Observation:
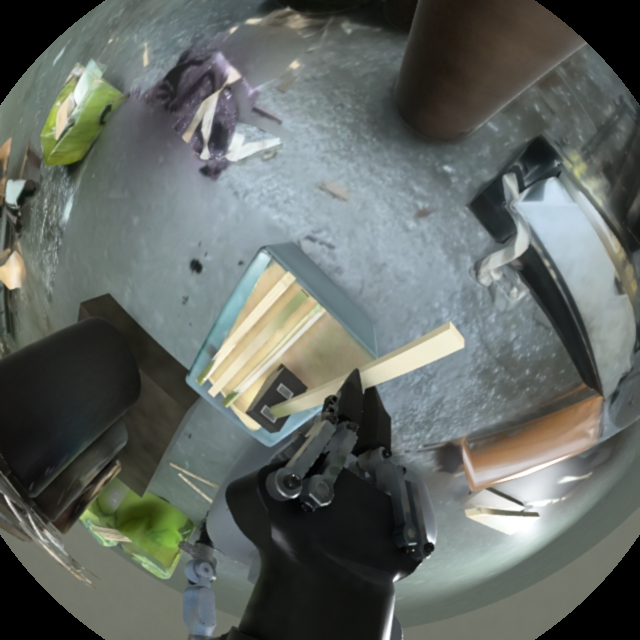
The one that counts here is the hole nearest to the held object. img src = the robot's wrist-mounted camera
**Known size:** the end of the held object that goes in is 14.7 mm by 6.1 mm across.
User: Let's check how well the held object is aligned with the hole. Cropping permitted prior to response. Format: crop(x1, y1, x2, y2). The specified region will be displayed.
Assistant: crop(230, 360, 330, 460)
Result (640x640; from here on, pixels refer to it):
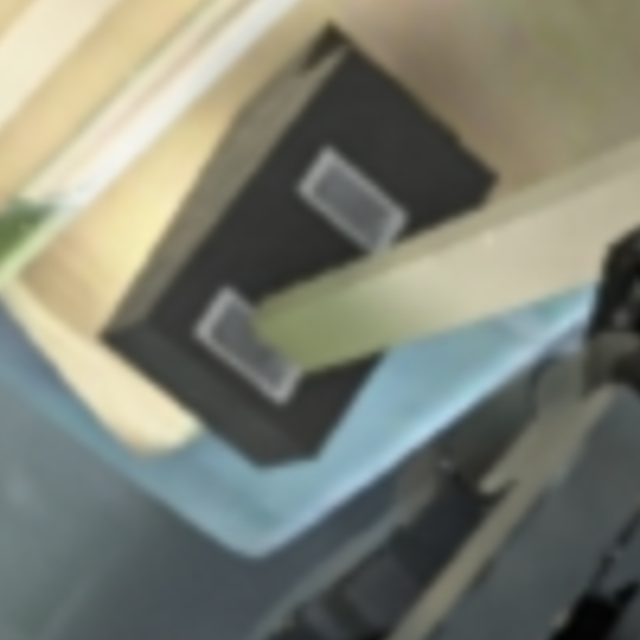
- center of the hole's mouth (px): (253, 345)
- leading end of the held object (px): (282, 337)
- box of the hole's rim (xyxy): [204, 298, 301, 392]
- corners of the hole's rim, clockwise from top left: (230, 298), (301, 356), (276, 392), (204, 334)
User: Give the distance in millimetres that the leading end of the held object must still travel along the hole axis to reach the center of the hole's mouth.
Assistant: Hard to tell at this size: about 0 to 26 mm. A closer look would help.
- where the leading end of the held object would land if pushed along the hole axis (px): (274, 340)
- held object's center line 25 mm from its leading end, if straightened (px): (337, 318)
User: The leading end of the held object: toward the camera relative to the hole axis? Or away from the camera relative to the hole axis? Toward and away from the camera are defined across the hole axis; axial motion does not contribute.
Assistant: away
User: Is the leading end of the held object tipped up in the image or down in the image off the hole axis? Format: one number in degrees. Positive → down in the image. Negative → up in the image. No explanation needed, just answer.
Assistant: 0
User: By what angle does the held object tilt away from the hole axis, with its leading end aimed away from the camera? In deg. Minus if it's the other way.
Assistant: 0
